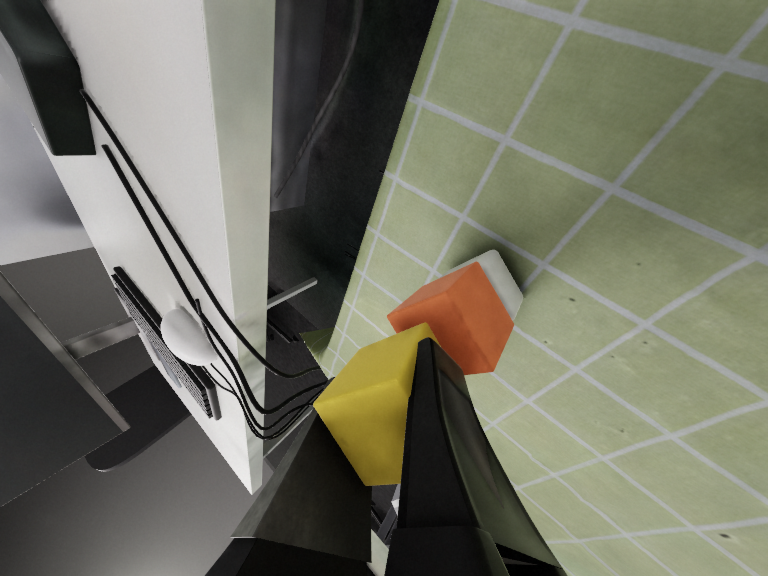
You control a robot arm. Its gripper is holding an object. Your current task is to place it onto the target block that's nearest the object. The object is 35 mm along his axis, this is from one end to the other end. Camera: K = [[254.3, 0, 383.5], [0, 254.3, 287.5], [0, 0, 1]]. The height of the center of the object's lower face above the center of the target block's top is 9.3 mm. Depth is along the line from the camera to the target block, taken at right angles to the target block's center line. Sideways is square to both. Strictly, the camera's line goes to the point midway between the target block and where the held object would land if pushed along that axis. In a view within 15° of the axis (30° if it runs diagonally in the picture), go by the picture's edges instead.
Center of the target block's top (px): (433, 341)
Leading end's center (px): (410, 369)
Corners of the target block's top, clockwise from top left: (384, 316), (446, 290), (494, 373), (423, 381)
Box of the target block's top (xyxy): [384, 290, 494, 381]
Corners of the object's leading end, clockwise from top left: (359, 348), (427, 320), (469, 393), (397, 410)
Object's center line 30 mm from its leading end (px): (385, 426)
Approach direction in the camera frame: [0.58, -0.39, 0.72]
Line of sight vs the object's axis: 39 degrees
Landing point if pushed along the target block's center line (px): (421, 356)

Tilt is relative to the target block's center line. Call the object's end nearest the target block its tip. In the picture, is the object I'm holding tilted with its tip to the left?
Yes

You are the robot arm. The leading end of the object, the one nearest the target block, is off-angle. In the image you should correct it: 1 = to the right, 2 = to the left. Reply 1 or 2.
1

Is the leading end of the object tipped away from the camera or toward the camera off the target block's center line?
Away

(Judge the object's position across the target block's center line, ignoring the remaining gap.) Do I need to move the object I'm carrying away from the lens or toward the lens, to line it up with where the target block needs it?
I need to move it toward the lens.

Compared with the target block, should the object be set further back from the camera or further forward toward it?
Further forward

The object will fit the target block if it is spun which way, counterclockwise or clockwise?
counterclockwise
